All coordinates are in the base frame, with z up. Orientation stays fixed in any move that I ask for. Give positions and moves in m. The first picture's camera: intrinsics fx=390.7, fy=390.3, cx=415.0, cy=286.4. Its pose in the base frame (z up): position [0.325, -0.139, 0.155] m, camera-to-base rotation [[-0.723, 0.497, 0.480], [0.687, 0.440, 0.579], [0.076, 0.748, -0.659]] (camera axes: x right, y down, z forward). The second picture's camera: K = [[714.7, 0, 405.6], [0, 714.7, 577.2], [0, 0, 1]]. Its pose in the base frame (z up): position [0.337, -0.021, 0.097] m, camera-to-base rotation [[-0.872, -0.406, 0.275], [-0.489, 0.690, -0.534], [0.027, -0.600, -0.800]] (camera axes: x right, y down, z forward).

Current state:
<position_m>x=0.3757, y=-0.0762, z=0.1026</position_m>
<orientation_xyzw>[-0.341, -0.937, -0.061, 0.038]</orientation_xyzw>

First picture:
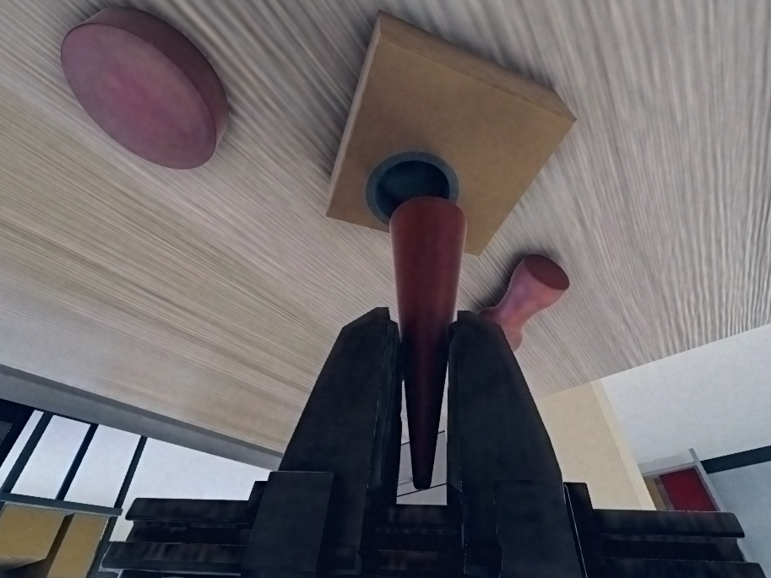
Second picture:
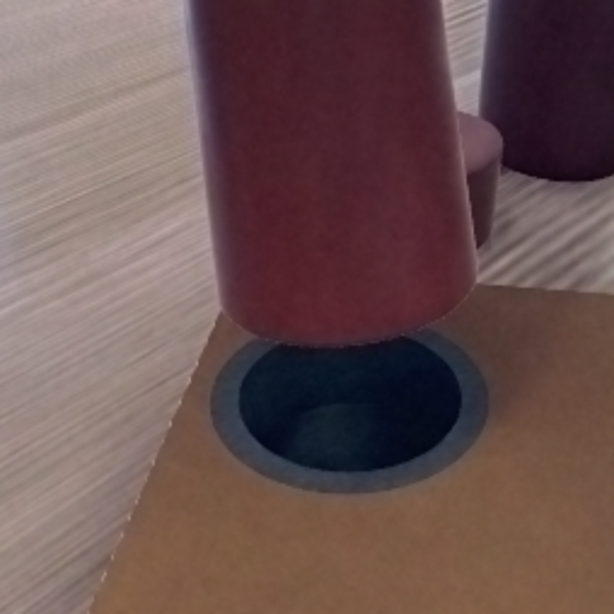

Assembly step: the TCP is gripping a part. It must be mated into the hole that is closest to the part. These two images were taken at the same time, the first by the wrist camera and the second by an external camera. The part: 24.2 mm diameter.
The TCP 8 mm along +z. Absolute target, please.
x=0.3757, y=-0.0762, z=0.1106
